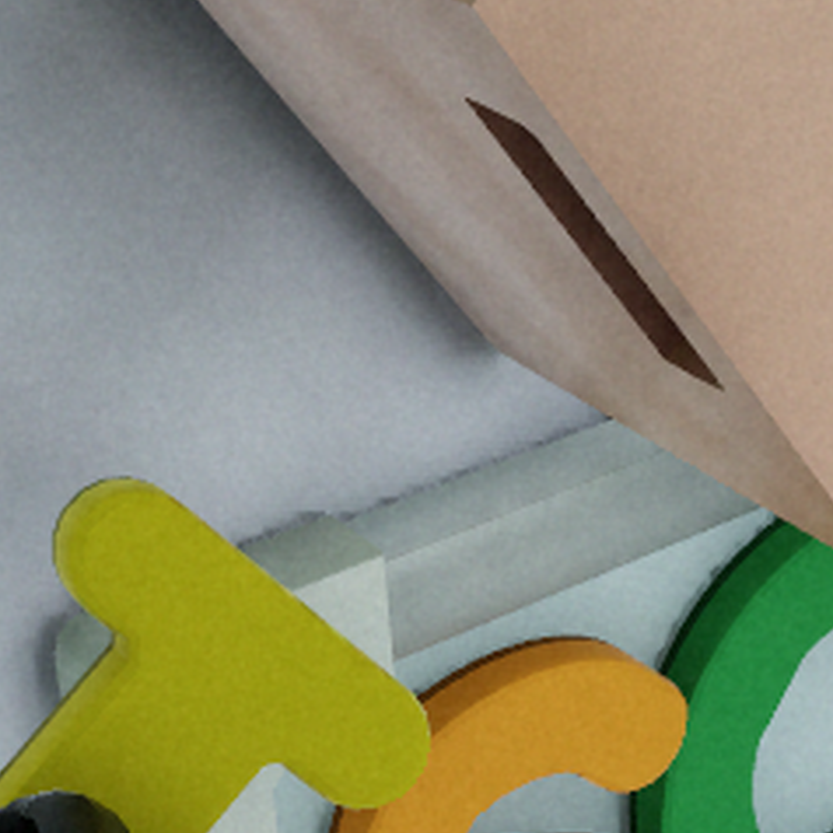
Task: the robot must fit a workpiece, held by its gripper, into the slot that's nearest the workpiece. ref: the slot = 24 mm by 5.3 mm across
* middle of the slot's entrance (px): (603, 253)
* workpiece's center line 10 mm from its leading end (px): (168, 743)
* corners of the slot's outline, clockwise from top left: (462, 95), (529, 127), (729, 395), (664, 360)
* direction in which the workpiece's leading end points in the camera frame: [0.64, -0.76, 0.07]
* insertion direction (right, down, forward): [0.64, -0.76, 0.07]
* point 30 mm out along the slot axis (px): (229, 700)
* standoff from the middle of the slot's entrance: 2.37 cm
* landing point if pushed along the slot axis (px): (588, 242)
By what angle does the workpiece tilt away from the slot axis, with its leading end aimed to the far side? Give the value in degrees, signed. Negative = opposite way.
0
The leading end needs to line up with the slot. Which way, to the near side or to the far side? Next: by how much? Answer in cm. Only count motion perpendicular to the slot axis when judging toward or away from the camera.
near side, 0.01 cm
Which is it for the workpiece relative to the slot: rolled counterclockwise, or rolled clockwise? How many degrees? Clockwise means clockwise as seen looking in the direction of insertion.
counterclockwise, 27°
